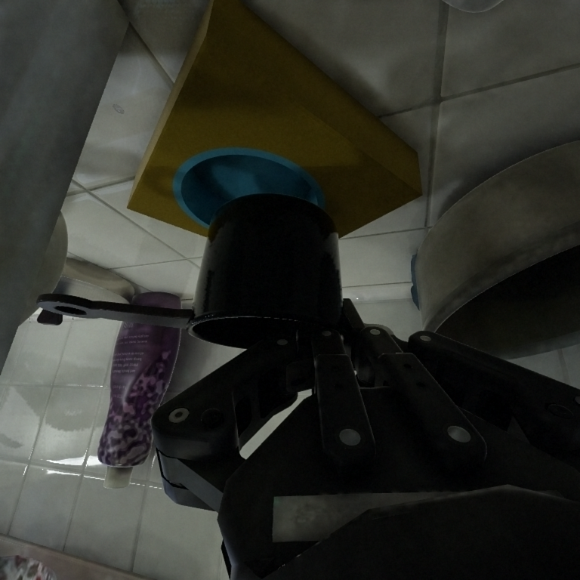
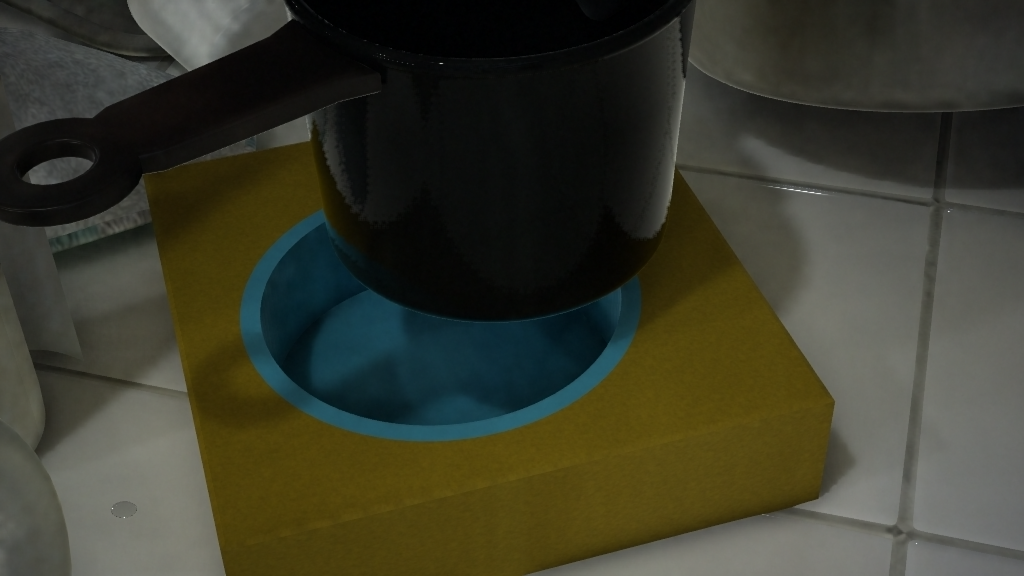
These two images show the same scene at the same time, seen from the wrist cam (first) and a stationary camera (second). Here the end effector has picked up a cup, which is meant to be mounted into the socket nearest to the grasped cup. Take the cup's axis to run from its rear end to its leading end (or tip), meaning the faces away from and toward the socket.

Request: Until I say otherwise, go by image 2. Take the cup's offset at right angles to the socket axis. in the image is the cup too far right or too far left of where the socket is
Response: too far right
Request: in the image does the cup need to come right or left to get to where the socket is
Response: left
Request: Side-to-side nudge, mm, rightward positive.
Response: -12.6 mm
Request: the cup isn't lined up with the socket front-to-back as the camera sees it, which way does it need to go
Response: forward, toward the camera
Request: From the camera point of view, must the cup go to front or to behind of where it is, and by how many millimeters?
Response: To front, 8.3 mm
